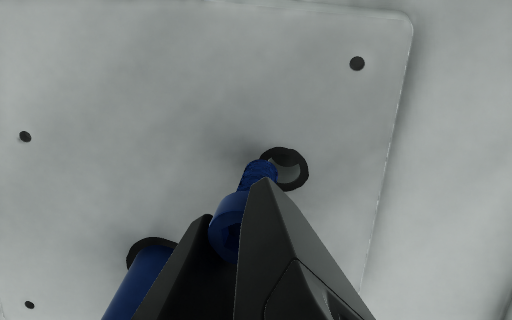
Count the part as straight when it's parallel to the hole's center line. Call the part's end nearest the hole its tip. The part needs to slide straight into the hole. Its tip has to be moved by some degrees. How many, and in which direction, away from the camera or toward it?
2 degrees, toward the camera.
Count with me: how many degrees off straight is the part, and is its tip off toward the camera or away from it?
2 degrees, away from the camera.
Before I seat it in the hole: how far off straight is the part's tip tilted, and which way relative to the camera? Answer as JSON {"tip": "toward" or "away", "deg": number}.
{"tip": "away", "deg": 2}
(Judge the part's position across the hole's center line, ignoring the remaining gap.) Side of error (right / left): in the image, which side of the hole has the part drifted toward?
Left
